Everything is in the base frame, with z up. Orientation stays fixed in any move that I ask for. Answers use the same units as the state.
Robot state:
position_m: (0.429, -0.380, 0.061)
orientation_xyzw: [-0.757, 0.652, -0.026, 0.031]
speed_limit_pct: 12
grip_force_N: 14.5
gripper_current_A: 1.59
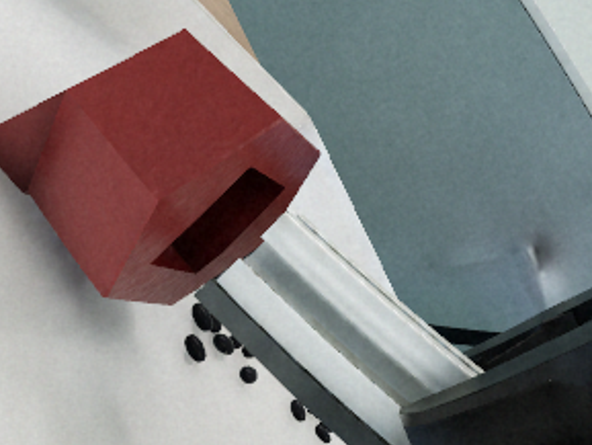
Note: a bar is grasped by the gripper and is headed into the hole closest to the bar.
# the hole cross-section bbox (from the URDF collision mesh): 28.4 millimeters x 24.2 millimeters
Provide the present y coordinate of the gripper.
-0.380
